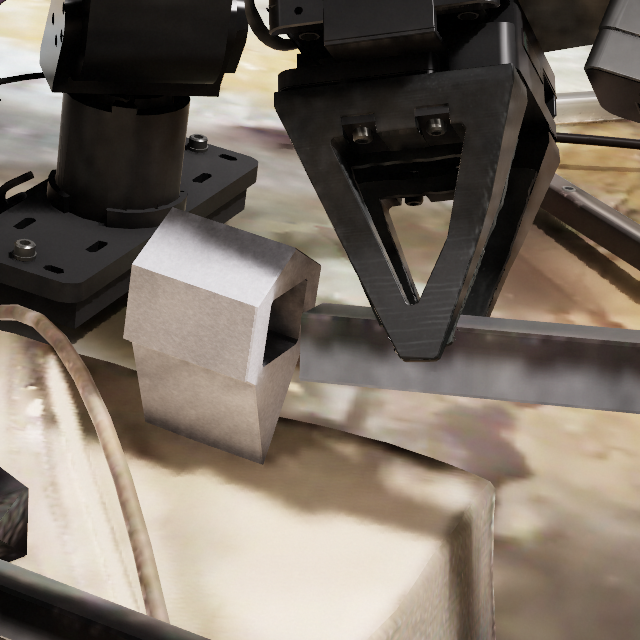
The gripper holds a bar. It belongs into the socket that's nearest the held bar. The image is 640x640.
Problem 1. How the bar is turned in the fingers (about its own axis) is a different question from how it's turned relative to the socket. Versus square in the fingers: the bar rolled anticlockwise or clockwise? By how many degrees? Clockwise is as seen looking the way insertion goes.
Anticlockwise, 23 degrees

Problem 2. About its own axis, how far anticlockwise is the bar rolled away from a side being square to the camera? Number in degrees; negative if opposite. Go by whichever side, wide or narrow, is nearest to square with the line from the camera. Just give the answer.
12

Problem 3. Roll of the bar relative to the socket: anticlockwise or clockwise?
Clockwise

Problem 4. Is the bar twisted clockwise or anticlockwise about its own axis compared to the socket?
Clockwise

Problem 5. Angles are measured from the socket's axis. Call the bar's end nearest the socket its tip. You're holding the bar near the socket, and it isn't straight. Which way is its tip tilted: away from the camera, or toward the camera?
toward

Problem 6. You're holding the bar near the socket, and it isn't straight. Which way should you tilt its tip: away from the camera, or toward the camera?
away

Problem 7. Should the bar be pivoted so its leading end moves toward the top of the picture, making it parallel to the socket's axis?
Yes

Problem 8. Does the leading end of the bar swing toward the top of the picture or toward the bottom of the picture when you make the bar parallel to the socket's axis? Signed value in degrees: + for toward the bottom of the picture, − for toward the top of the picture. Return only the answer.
-13

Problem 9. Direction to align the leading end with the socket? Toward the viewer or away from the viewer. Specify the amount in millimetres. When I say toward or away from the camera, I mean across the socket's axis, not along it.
Away, 4.5 mm
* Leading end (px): x=311, y=341
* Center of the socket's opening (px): x=285, y=322
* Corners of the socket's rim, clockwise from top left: x=271, y=301, x=307, y=277, x=297, y=343, x=261, y=368
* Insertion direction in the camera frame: [-0.89, -0.30, 0.35]
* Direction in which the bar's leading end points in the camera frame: [-0.95, -0.08, 0.30]

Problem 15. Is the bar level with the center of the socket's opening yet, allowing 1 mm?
No
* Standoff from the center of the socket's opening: 11.5 mm
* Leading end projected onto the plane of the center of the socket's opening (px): x=276, y=329
